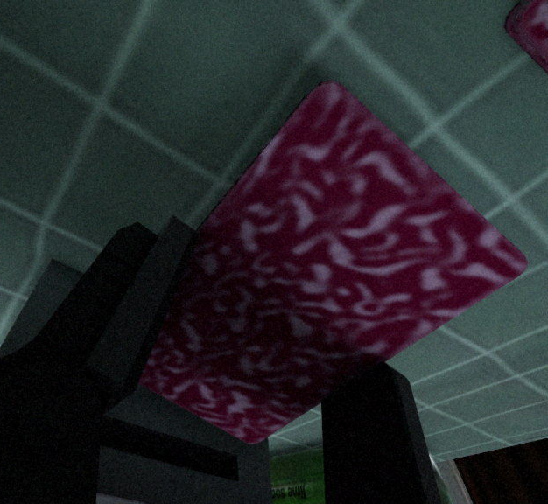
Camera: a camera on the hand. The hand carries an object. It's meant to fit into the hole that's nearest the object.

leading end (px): [175, 403]
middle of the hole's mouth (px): [164, 447]
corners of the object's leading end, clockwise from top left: [97, 356], [247, 439], [247, 446], [94, 362]
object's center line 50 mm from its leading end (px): [291, 303]
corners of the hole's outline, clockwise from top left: [76, 406], [238, 456], [238, 482], [66, 436]
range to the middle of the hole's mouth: 12.7 cm
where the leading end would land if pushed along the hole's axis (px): [146, 420]
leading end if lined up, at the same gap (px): [196, 432]
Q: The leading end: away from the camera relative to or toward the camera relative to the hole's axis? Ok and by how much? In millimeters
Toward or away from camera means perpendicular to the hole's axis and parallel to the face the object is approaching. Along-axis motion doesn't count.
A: toward, 2.9 mm
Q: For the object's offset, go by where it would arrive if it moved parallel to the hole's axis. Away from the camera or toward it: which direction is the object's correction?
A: Away from the camera.
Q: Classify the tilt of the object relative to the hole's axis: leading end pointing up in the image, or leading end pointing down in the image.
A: down
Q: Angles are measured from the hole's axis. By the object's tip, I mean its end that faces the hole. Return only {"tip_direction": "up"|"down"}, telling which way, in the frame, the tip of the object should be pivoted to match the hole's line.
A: {"tip_direction": "up"}
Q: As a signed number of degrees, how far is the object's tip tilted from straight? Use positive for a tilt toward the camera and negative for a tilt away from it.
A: +4°
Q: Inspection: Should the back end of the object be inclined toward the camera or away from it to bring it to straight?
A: The back end should be inclined 4° toward the camera.
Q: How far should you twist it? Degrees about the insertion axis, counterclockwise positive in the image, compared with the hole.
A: +11
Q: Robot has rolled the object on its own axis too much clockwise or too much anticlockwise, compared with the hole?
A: clockwise
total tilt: 9°
